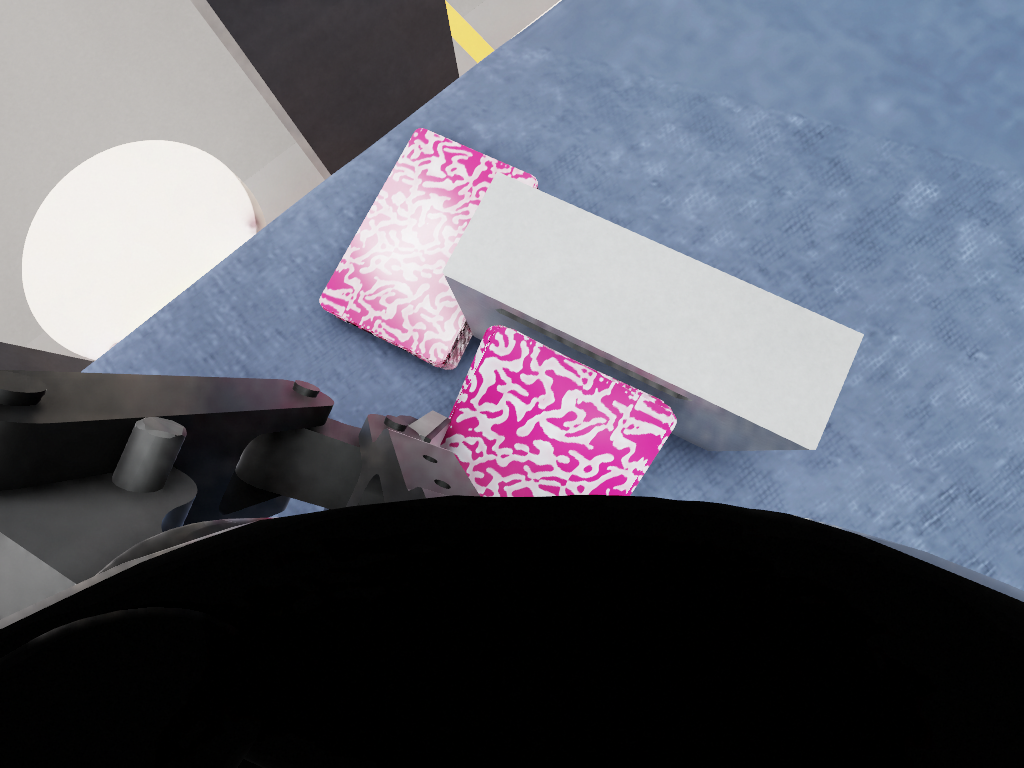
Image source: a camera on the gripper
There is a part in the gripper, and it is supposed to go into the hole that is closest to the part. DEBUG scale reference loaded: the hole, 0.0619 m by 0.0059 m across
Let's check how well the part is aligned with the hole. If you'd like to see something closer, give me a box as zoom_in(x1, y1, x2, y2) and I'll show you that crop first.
zoom_in(410, 260, 760, 610)
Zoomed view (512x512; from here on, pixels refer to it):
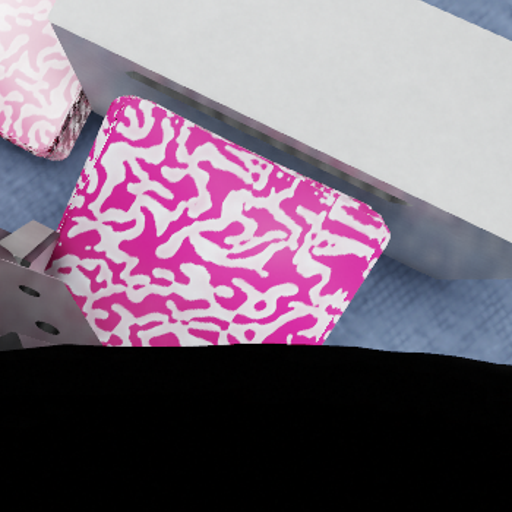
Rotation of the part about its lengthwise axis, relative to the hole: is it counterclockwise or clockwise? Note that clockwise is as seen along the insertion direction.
Clockwise
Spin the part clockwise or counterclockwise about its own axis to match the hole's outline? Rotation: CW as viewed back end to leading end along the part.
Counterclockwise
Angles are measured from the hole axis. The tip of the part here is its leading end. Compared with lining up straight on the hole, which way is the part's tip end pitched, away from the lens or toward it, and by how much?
Toward the lens, 21°
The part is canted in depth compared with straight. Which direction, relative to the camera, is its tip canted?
Toward the camera
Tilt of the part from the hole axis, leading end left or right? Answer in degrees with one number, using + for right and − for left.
1
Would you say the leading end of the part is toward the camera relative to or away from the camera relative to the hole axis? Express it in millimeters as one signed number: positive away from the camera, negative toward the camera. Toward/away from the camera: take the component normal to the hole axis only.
0.5
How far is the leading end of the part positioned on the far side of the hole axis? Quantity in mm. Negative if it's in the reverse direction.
0.5
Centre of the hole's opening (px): (263, 137)
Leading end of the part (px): (258, 151)
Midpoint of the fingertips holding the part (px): (161, 338)
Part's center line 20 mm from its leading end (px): (213, 237)
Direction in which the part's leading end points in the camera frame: [0.42, -0.87, -0.25]
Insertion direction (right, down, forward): [0.45, -0.88, 0.12]
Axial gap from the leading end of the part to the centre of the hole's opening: 2.9 mm
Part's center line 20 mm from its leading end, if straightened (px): (214, 242)
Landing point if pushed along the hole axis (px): (265, 138)
